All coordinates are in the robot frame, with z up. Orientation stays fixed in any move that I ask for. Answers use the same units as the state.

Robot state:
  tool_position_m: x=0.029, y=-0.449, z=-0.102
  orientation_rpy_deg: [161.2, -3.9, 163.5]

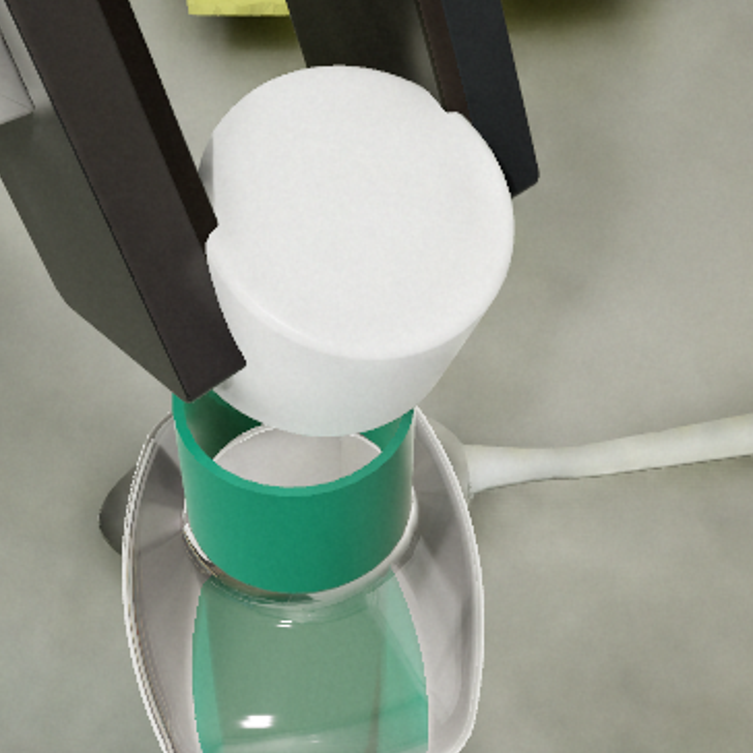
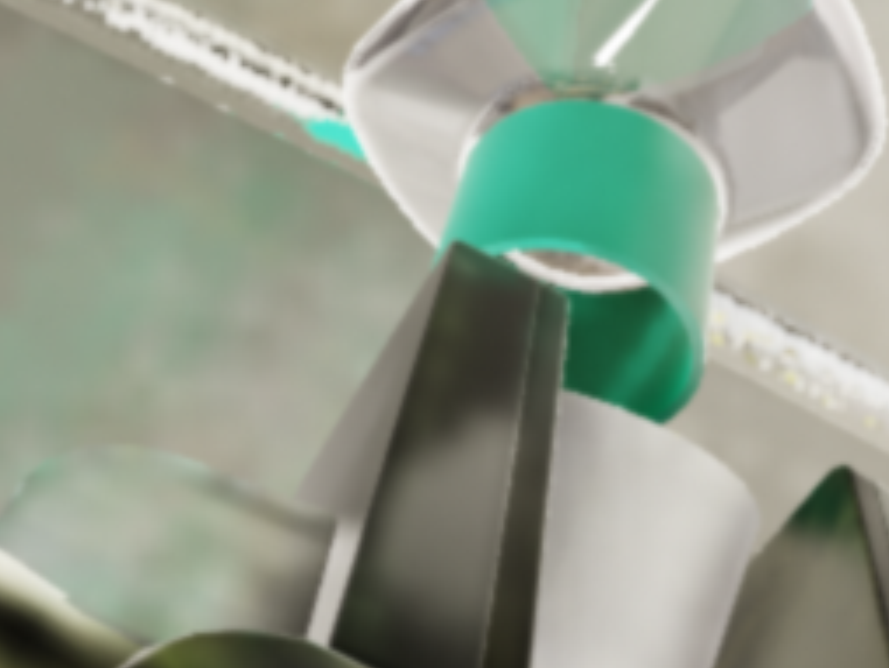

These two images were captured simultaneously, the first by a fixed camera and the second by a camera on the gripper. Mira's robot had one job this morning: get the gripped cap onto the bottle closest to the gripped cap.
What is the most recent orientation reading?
[161.2, -3.9, 163.5]
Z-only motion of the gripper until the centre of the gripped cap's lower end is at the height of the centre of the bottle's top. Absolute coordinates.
x=0.029, y=-0.449, z=-0.111
